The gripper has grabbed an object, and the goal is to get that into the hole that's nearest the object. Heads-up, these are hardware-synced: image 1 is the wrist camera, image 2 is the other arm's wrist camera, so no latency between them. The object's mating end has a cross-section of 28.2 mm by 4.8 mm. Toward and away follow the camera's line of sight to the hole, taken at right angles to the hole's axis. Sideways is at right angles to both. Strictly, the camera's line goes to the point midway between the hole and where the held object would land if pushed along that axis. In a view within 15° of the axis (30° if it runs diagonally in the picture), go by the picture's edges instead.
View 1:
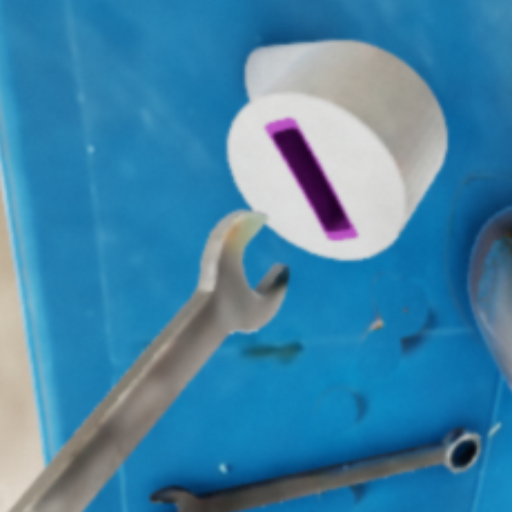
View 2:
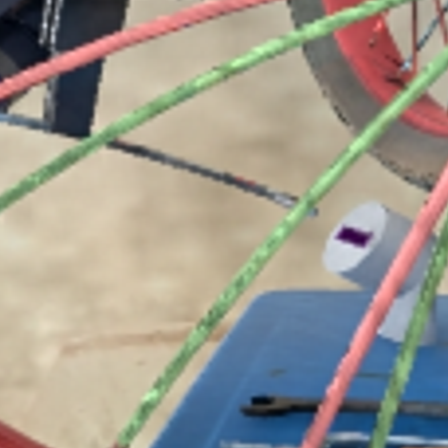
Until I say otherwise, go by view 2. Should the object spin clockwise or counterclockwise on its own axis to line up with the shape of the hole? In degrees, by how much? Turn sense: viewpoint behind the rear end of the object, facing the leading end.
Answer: counterclockwise, 12°
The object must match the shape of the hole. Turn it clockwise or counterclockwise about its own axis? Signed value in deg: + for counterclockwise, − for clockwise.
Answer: 12
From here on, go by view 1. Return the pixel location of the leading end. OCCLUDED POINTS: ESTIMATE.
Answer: x=273, y=241
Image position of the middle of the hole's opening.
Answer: x=312, y=181
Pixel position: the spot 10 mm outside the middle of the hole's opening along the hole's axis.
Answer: x=297, y=200
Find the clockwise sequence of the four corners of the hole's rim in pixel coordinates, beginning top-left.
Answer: x=270, y=133, x=296, y=126, x=352, y=229, x=326, y=232
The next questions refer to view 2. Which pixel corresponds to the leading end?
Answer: x=312, y=210
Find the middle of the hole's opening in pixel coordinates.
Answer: x=353, y=236
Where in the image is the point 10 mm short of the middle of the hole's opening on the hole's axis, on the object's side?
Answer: x=338, y=229
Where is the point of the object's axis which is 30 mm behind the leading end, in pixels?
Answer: x=264, y=191
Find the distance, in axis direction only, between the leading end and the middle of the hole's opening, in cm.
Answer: 2.97 cm
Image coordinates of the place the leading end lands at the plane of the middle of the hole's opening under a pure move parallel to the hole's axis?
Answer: x=356, y=231
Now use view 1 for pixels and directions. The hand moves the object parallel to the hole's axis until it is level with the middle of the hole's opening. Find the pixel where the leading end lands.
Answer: x=323, y=179
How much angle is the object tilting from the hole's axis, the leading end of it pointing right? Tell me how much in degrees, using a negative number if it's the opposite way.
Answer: 1
